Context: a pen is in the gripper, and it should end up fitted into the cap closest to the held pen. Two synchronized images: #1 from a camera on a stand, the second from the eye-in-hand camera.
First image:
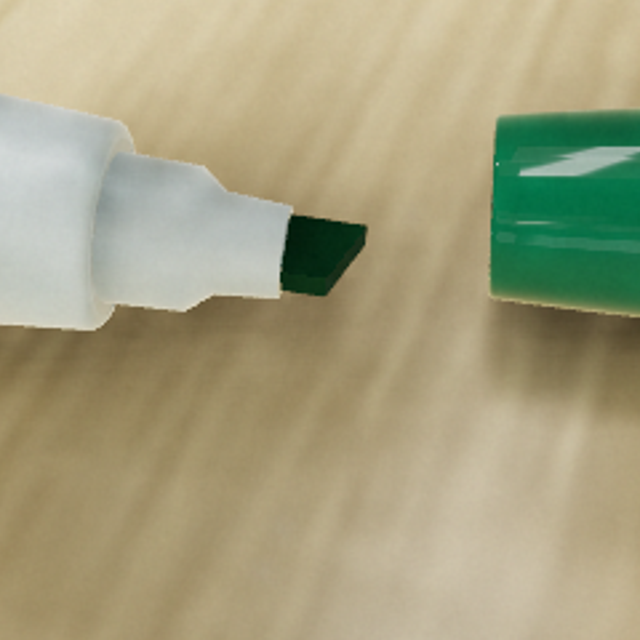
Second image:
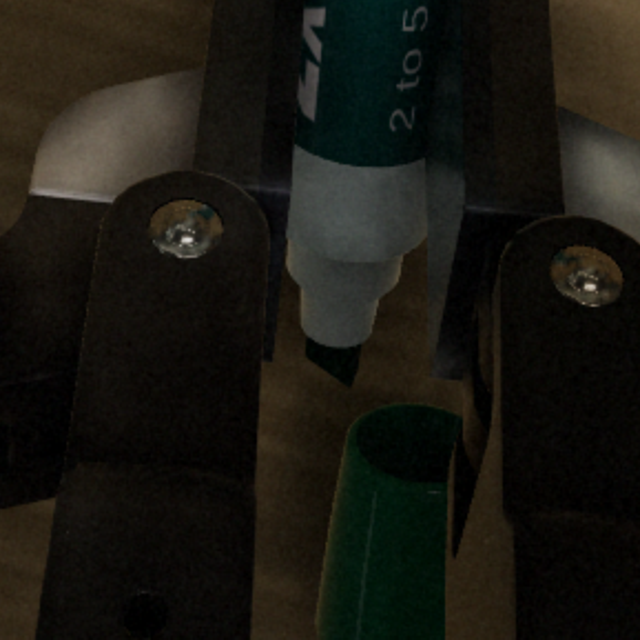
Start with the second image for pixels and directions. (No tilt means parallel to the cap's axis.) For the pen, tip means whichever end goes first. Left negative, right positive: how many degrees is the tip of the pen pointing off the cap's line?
-2°
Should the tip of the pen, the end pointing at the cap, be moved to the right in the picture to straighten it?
Yes
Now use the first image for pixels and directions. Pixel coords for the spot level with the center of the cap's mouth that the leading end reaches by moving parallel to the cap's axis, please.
[490, 257]
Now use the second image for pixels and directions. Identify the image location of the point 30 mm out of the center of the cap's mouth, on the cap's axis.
[447, 179]
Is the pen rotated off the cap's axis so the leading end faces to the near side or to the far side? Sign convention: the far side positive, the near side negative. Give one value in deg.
8
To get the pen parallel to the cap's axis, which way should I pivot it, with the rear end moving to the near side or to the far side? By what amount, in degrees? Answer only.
far side, 8 degrees
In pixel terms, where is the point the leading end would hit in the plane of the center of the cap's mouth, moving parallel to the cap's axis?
[332, 460]
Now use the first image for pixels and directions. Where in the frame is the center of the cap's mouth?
[491, 207]
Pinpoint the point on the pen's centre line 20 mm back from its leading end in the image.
[104, 214]
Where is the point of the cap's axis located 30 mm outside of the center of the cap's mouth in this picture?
[143, 194]
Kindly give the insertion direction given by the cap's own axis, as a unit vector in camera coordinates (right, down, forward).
[1.00, 0.04, -0.02]
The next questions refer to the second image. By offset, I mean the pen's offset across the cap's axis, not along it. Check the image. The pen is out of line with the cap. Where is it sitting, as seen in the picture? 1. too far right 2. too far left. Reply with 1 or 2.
2
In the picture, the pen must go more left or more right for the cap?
More right
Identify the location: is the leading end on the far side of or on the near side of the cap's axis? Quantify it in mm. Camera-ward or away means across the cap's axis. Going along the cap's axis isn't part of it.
near side, 5 mm
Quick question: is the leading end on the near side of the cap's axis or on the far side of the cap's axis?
near side
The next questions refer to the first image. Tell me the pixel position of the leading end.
[364, 252]
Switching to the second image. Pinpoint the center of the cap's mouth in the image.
[420, 443]
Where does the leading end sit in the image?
[340, 374]
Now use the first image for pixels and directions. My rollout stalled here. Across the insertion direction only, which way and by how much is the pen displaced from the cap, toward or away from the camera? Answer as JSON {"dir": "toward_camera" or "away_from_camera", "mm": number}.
{"dir": "toward_camera", "mm": 9}
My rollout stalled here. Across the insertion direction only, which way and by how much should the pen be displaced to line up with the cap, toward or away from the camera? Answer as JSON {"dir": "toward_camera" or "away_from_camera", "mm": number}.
{"dir": "away_from_camera", "mm": 9}
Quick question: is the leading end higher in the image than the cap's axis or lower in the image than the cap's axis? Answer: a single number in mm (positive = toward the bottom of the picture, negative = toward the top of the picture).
4
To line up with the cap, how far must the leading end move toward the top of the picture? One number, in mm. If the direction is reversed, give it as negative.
4
